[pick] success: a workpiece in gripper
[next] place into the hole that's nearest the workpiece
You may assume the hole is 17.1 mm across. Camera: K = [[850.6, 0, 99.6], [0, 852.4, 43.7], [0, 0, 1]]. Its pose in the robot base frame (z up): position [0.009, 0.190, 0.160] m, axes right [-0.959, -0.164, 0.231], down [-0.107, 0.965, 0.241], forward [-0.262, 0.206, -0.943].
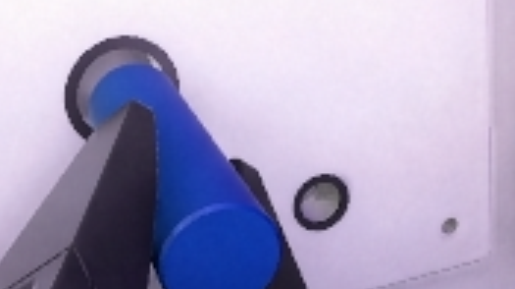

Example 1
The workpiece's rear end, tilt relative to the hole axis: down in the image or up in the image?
down
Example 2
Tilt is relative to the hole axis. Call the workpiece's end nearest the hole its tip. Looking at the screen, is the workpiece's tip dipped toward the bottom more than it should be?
No
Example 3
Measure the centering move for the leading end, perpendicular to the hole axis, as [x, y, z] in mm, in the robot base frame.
[0.2, -0.1, 0.0]
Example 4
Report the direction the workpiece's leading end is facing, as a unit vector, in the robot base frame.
[-0.02, -0.10, -0.99]
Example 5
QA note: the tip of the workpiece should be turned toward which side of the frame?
Left
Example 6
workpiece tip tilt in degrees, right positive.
2
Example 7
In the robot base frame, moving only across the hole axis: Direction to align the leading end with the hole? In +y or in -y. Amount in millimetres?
-y, 0.1 mm
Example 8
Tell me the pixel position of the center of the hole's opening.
[122, 93]
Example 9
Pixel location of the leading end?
[132, 104]
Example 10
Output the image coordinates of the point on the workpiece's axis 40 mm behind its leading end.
[199, 223]
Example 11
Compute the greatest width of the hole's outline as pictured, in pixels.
93 px
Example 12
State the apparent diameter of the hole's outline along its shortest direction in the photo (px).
85 px
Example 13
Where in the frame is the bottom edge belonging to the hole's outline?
[122, 138]
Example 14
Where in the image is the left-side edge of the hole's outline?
[76, 97]
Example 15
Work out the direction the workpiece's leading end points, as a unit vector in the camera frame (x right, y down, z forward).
[-0.19, -0.33, 0.92]
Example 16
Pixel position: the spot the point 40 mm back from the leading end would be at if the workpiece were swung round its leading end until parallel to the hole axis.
[212, 197]
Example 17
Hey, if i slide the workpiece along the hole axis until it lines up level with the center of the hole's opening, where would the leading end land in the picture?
[123, 94]
